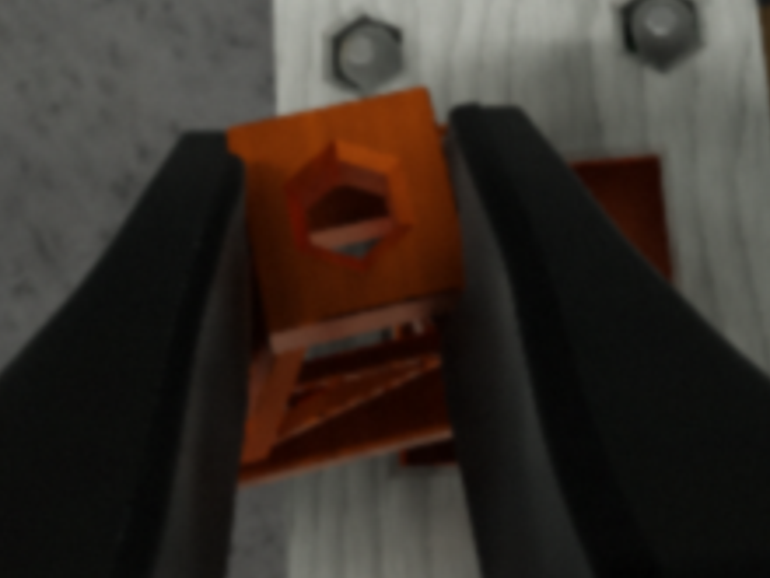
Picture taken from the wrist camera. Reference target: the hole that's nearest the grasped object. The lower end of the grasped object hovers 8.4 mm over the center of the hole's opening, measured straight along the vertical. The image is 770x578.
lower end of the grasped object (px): (346, 308)
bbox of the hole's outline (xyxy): [378, 147, 696, 472]
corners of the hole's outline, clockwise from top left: (378, 171), (663, 147), (696, 459), (392, 472)
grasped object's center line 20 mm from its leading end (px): (347, 264)
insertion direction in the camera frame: [0.20, 0.30, 0.93]
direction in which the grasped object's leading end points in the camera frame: [-0.05, 0.45, 0.89]
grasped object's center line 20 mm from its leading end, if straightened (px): (292, 298)
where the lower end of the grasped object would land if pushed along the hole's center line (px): (365, 311)
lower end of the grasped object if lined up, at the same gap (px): (519, 304)

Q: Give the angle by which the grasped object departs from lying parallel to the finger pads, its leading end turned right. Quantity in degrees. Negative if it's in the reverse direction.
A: 0

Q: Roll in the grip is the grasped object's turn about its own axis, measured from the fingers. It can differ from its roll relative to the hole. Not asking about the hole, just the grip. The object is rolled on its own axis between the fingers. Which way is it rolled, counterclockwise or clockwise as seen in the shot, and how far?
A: Counterclockwise, 11°

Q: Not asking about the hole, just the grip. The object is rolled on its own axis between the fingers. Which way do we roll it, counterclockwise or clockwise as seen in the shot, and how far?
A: Clockwise, 11°

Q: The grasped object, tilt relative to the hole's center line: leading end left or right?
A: left

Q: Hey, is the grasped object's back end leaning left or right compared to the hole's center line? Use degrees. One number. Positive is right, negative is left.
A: 14

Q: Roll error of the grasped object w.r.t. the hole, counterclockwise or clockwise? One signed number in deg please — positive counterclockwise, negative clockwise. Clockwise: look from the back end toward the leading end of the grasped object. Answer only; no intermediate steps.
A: 11

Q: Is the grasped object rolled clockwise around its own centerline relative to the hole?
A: no

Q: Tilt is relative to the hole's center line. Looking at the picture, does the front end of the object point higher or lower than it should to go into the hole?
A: lower

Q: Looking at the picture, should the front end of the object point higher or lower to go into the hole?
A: higher

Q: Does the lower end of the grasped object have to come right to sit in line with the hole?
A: yes

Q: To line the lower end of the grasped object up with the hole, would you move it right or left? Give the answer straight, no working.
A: right
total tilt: 17 degrees
